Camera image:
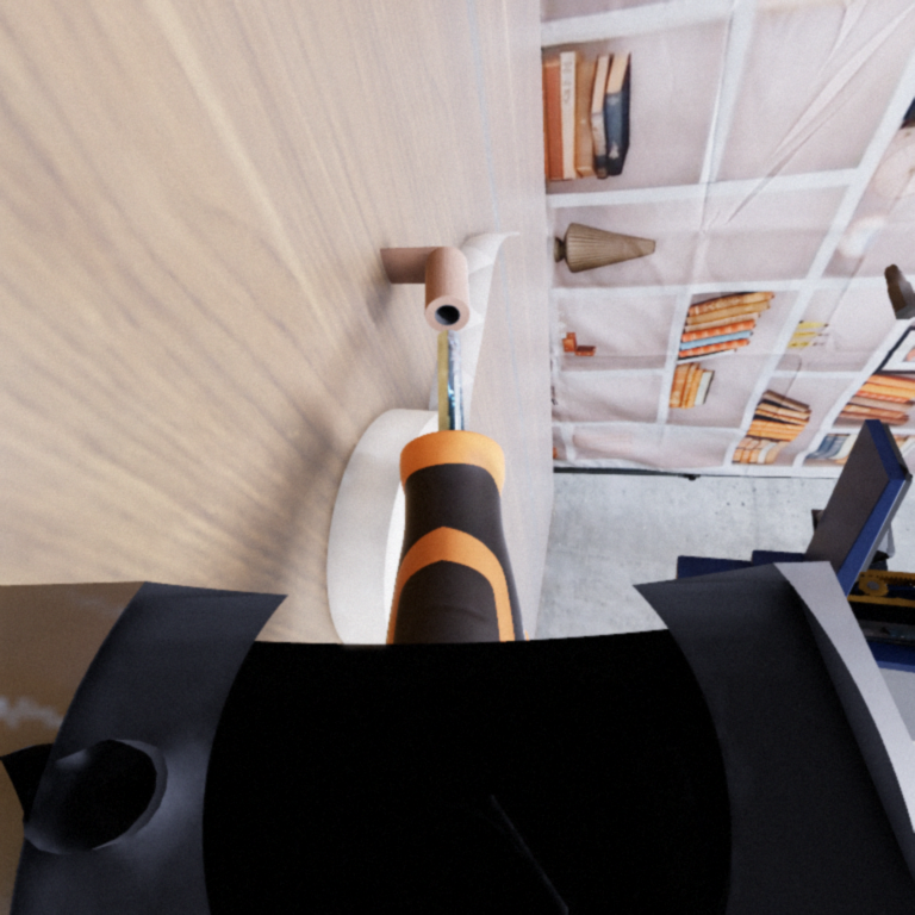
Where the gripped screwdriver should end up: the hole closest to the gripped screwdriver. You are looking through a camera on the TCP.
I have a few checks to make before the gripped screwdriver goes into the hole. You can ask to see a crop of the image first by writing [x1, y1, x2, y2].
[390, 260, 530, 400]
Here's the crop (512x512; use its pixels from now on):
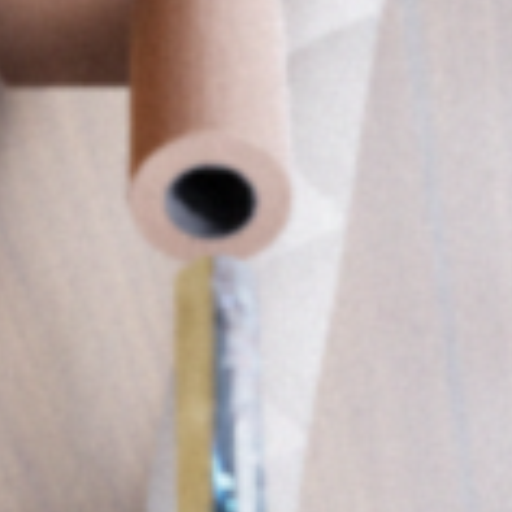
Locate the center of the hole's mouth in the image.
[211, 202]
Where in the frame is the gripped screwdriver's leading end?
[216, 284]
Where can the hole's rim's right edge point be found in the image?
[254, 201]
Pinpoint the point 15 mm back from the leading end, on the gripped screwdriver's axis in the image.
[219, 401]
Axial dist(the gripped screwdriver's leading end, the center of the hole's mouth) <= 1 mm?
no
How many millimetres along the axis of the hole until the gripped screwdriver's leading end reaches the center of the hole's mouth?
11.5 mm
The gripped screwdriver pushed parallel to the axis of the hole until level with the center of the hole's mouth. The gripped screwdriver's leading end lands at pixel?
[214, 207]
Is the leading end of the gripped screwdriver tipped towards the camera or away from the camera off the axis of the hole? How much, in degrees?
4° towards
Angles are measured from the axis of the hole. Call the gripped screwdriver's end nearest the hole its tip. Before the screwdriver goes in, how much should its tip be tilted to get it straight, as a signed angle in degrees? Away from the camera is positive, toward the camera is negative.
+4°
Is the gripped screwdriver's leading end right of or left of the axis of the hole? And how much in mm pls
0.3 mm right
